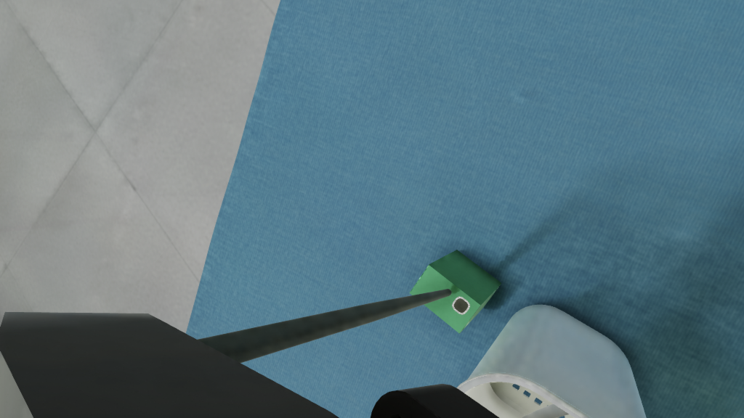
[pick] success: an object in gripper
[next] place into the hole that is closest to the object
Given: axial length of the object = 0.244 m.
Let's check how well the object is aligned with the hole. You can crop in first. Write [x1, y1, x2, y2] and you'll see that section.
[400, 240, 500, 340]
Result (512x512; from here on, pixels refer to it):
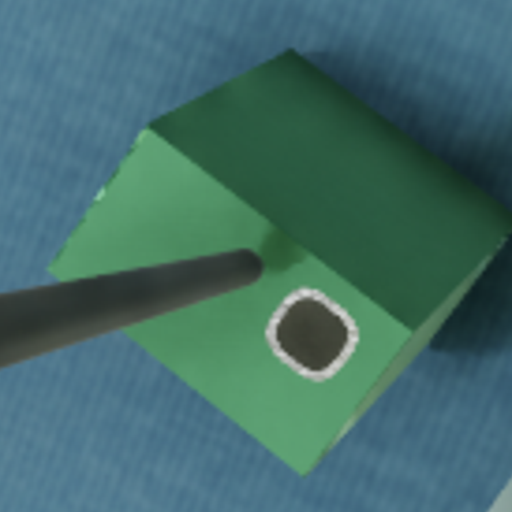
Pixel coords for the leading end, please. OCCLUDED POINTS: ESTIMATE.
(248, 266)
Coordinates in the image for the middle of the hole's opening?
(311, 334)
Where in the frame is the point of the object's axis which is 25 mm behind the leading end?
(149, 292)
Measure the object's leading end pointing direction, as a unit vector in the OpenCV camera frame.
[0.47, 0.06, 0.88]
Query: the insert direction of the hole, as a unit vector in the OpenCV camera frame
[0.42, -0.07, 0.90]
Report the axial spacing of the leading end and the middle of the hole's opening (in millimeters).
4.8
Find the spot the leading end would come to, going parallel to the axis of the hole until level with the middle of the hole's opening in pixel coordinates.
(263, 255)
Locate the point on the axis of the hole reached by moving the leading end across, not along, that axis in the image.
(298, 346)
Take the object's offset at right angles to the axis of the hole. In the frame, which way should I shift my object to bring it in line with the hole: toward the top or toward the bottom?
bottom
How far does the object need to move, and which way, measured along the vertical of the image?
7.1 mm toward the bottom
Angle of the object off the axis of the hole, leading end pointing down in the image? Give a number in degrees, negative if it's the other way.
7
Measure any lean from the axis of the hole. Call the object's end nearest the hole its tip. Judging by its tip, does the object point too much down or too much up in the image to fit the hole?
down
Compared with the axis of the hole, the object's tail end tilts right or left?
left
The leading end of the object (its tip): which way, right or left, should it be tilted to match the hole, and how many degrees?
Left, 3°
